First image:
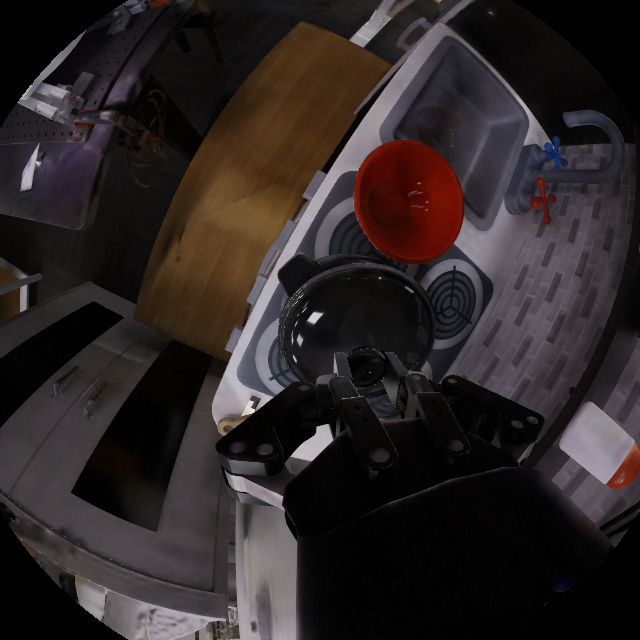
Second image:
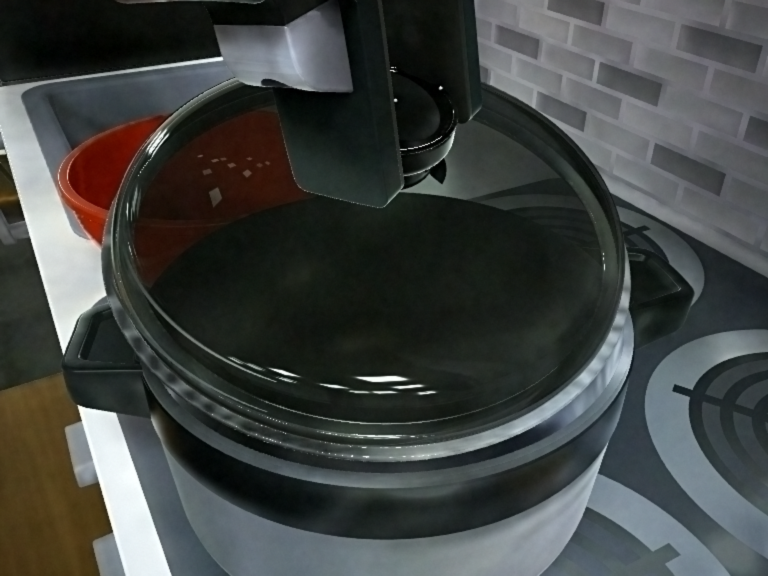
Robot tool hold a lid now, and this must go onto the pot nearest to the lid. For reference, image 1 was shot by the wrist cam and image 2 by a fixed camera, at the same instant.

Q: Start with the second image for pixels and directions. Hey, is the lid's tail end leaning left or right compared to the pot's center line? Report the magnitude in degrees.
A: 5° right

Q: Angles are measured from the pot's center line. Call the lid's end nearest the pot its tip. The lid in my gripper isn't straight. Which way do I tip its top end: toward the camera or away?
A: Away from the camera.
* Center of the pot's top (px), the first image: [352, 331]
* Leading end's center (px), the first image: [359, 339]
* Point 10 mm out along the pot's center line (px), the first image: [356, 335]
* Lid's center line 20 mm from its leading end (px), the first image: [362, 356]
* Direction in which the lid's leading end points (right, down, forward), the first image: [0.00, -0.53, 0.85]
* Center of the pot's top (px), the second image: [377, 297]
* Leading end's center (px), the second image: [372, 232]
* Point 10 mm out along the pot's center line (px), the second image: [377, 264]
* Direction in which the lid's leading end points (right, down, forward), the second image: [-0.09, 0.66, 0.75]
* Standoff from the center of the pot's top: 18.9 mm
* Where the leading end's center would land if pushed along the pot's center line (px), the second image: [372, 298]
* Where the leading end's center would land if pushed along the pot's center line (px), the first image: [351, 329]

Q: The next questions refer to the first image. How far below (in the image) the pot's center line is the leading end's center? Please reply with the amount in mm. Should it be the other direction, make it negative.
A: -1.0
